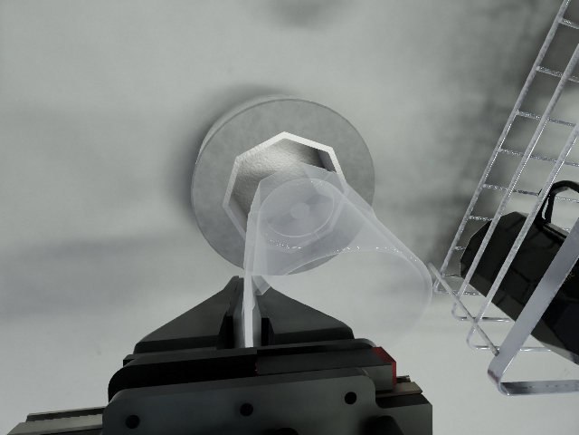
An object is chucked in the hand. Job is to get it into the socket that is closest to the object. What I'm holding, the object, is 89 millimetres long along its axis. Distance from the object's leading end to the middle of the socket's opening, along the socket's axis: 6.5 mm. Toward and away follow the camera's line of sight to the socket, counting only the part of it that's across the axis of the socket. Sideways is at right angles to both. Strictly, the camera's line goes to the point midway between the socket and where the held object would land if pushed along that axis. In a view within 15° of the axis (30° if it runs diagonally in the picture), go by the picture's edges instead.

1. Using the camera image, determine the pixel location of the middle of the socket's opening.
(287, 197)
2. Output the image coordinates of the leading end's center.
(298, 207)
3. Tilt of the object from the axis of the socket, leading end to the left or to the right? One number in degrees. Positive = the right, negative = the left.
6
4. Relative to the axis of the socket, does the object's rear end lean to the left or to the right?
left
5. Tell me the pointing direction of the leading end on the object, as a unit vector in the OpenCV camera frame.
[-0.17, -0.58, 0.80]
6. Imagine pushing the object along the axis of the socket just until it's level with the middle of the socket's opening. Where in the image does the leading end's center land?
(296, 203)
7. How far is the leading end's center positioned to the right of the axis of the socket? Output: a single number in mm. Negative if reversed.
3
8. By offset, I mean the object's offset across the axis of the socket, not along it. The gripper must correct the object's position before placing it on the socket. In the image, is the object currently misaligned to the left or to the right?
To the right
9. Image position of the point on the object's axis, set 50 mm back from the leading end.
(317, 259)
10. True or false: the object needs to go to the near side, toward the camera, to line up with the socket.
True
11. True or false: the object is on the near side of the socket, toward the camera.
False
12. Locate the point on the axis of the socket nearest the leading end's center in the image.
(289, 201)
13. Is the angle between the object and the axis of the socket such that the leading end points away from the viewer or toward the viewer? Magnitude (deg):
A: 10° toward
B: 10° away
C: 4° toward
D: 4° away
A
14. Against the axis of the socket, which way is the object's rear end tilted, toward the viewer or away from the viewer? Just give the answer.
away
